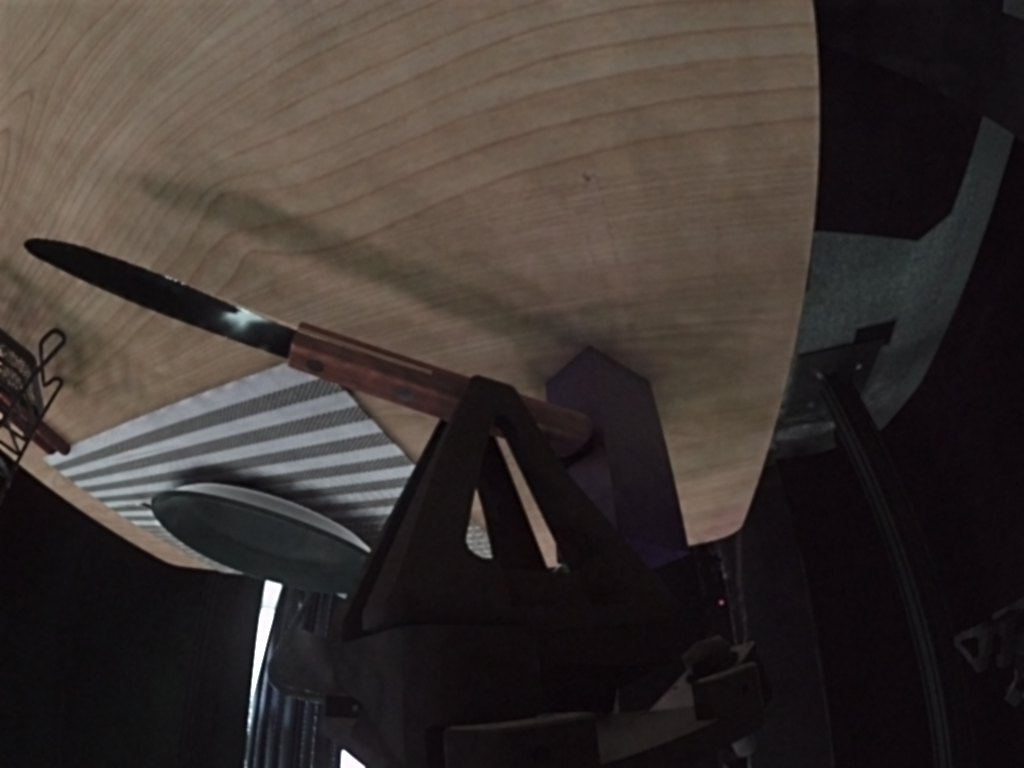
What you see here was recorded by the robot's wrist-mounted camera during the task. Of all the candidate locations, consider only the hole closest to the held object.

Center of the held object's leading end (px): [581, 438]
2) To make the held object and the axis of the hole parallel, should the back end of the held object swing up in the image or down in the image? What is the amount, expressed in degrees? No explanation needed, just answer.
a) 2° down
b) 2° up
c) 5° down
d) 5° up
d
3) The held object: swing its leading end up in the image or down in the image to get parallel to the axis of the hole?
Down
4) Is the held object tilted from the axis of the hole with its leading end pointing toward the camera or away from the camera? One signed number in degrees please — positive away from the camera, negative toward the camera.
-4
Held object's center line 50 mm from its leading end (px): [448, 395]
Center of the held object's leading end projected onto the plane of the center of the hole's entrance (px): [585, 440]
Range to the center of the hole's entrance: 15.9 cm
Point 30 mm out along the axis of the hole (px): [506, 419]
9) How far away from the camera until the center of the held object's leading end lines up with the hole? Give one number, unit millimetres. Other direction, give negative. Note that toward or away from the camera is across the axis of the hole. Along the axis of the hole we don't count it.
3
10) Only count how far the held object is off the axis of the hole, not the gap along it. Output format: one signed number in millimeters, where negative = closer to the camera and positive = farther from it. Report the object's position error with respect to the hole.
-3
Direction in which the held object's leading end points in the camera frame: [0.87, 0.31, 0.39]
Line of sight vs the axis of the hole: 53°
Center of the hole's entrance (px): [575, 448]
